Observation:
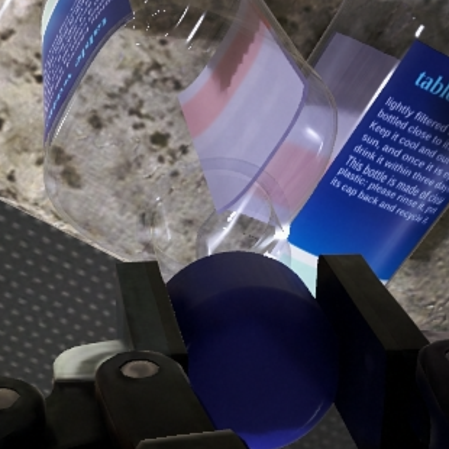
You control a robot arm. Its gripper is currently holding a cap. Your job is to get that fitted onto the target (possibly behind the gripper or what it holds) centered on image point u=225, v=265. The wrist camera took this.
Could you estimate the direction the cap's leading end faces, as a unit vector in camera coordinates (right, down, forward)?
[-0.02, -0.32, 0.95]

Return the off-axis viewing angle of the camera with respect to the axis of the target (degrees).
36°

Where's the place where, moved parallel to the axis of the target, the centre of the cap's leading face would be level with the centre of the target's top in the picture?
(218, 288)

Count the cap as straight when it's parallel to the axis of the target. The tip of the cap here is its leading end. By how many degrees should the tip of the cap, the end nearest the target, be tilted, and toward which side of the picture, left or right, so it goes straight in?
4° to the right

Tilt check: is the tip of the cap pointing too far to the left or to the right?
left

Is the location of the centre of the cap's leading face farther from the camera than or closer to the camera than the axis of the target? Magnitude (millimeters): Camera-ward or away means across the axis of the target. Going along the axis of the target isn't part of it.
farther, 4.7 mm

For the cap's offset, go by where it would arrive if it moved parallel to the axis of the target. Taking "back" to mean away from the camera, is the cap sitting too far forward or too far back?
too far back

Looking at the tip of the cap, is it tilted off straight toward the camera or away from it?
Away

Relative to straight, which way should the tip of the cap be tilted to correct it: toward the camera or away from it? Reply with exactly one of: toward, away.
toward

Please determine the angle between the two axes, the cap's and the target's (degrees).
13°
